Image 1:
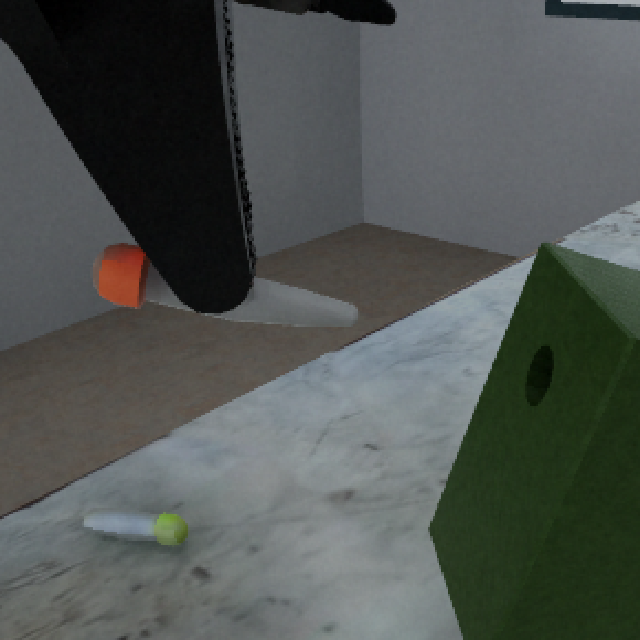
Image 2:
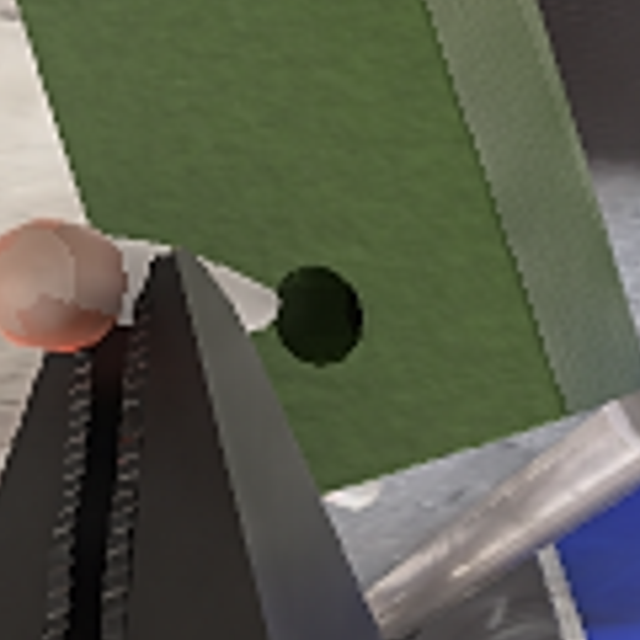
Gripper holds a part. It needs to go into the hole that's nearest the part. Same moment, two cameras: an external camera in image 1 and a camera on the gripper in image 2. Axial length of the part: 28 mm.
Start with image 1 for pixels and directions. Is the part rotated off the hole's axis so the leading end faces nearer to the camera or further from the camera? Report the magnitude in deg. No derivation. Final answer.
nearer, 1°
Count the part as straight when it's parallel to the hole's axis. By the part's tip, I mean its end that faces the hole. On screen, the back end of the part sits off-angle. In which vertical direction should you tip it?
Up
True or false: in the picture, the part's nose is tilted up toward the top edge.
True
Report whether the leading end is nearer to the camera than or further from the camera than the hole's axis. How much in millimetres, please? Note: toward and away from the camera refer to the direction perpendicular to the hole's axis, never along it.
further, 3 mm
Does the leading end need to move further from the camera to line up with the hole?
no
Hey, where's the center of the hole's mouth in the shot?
(539, 375)
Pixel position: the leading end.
(356, 316)
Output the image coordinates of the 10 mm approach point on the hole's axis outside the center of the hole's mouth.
(453, 355)
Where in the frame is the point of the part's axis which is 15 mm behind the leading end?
(213, 292)
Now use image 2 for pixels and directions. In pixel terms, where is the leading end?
(257, 311)
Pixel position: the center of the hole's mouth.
(316, 315)
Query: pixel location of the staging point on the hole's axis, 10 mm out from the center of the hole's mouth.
(266, 320)
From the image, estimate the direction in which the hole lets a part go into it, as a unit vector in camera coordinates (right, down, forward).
[0.40, -0.03, 0.91]
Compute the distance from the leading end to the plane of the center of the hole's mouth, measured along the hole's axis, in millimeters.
20 mm
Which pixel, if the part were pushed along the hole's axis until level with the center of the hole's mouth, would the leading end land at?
(362, 302)
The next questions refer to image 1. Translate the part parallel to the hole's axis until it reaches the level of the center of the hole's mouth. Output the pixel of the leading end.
(531, 361)
